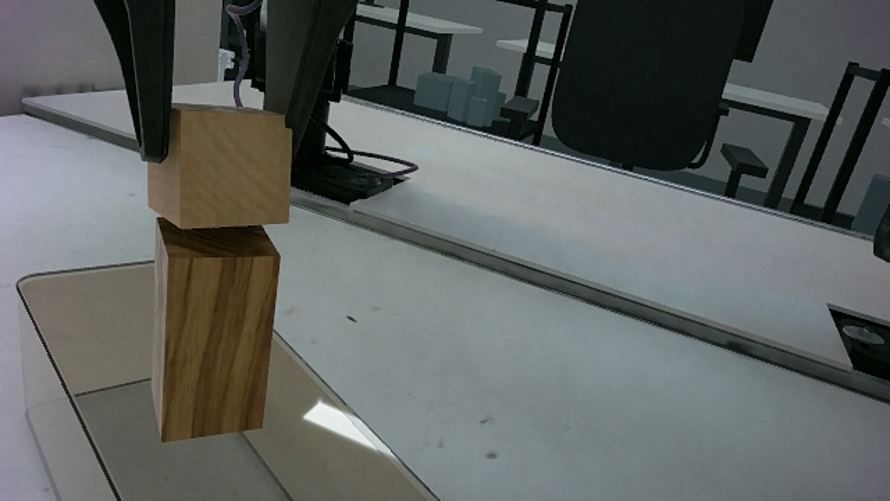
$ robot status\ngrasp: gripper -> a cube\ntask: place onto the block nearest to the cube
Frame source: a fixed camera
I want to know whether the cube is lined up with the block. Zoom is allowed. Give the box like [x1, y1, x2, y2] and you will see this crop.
[80, 80, 330, 330]
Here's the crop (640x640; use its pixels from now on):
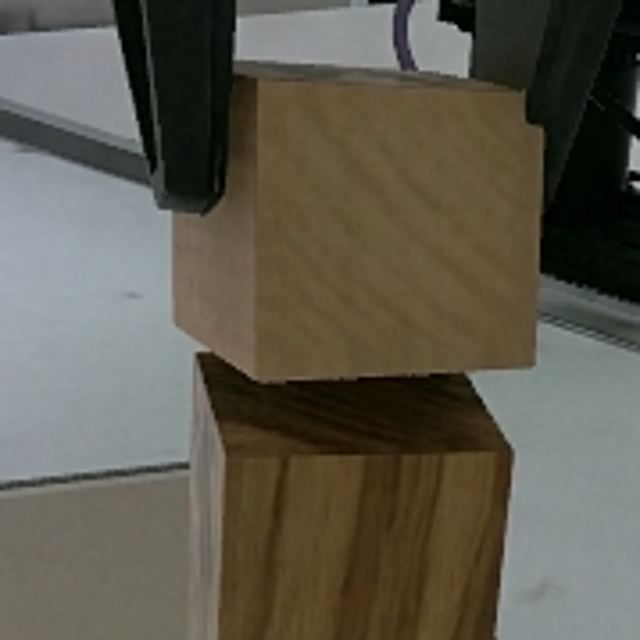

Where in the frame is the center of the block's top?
(351, 399)

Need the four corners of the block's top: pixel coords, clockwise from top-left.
(191, 348), (455, 350), (517, 451), (223, 457)

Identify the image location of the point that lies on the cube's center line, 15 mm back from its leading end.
(354, 211)

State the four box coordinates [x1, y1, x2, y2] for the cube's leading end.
[171, 319, 537, 383]

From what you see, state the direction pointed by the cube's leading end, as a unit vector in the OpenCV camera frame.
[-0.09, 0.97, 0.23]

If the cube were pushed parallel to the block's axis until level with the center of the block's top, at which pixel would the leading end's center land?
(349, 396)

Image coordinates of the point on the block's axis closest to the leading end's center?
(354, 350)

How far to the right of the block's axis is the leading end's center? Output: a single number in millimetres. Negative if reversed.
-0.2

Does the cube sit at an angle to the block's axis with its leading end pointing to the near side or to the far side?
near side

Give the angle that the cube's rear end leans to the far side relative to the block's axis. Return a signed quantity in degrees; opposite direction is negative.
10

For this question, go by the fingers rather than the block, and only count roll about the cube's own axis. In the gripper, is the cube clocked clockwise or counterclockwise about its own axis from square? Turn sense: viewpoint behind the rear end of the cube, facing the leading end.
counterclockwise

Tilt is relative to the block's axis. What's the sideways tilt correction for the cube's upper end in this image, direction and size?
Right, 3°

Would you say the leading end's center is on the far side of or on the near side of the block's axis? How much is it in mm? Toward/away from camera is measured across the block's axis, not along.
far side, 0.8 mm

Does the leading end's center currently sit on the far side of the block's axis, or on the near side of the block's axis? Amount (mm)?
far side, 0.8 mm

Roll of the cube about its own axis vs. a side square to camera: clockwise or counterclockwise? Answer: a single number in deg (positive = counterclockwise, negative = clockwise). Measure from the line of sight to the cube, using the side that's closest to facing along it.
20

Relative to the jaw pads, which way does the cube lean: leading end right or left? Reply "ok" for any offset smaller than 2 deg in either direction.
ok

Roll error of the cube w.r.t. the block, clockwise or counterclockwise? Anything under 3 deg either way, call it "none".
counterclockwise

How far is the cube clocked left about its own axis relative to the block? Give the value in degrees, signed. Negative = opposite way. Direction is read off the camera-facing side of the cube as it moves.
-9
